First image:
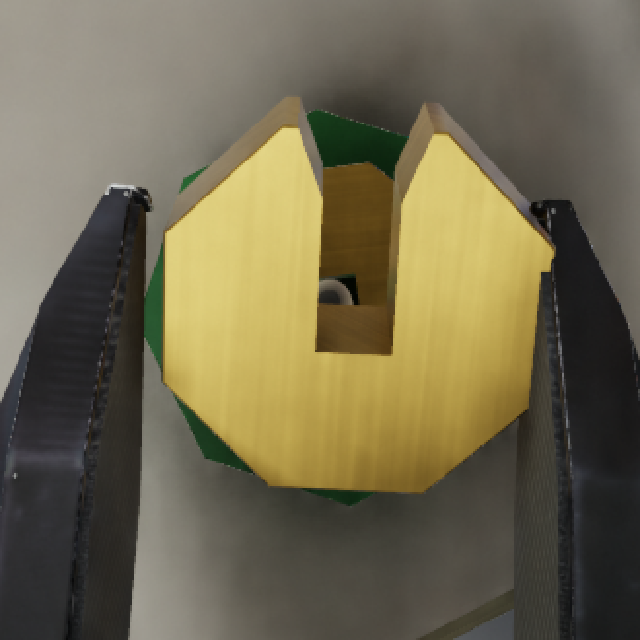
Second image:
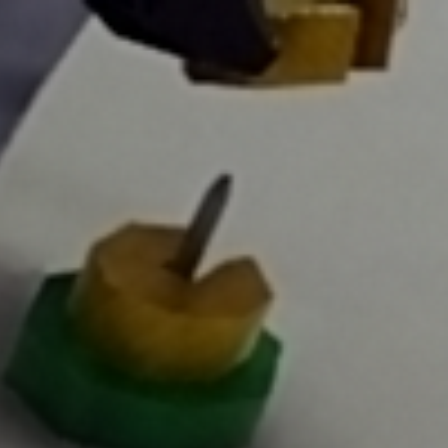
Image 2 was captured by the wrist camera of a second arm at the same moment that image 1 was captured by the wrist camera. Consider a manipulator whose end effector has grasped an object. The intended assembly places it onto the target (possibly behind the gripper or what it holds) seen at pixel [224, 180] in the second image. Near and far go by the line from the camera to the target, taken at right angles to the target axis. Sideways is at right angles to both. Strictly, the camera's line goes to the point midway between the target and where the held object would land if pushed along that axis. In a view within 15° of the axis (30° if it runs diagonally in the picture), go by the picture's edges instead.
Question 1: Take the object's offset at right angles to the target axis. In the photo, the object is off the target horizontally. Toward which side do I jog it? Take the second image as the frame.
The left side

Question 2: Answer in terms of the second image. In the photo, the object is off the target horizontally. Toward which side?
The right side

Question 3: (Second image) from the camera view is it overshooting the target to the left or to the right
to the right

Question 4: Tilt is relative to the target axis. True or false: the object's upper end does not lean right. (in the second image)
true

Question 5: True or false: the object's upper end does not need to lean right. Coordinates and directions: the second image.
false

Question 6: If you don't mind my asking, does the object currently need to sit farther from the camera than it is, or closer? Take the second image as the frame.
farther

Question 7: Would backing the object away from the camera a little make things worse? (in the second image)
No

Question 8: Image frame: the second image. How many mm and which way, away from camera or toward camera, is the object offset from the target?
4 mm toward the camera.
